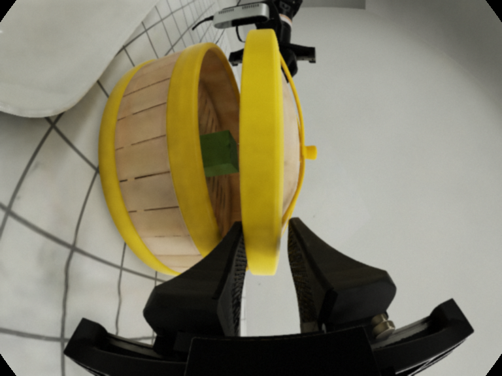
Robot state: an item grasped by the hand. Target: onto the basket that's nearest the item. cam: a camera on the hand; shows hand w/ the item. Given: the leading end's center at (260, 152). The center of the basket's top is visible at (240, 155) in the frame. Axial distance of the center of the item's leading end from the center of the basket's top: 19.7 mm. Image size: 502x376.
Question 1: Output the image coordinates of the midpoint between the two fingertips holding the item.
(265, 232)
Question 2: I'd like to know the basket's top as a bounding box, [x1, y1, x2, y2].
[195, 42, 258, 269]
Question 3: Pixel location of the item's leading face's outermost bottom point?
(260, 257)
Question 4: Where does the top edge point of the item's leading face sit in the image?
(258, 46)
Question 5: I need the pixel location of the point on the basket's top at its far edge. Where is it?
(252, 153)
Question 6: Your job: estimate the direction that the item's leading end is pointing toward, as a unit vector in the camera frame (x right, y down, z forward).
[-0.99, -0.01, 0.14]
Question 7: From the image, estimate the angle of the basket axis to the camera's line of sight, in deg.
80.1
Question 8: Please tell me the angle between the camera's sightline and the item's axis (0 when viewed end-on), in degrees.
84.7
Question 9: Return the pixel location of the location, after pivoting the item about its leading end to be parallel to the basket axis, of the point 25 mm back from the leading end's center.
(286, 148)
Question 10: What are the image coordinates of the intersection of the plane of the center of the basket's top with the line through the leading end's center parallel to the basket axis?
(239, 155)
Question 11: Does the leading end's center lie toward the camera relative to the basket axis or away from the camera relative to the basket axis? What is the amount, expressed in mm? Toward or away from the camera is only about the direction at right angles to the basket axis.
Unclear from this view: probably between 17.0 mm toward and 7.0 mm away. A closer look or another angle would help.
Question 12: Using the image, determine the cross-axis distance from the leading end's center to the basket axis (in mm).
2.9
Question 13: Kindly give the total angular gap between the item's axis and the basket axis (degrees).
7.8
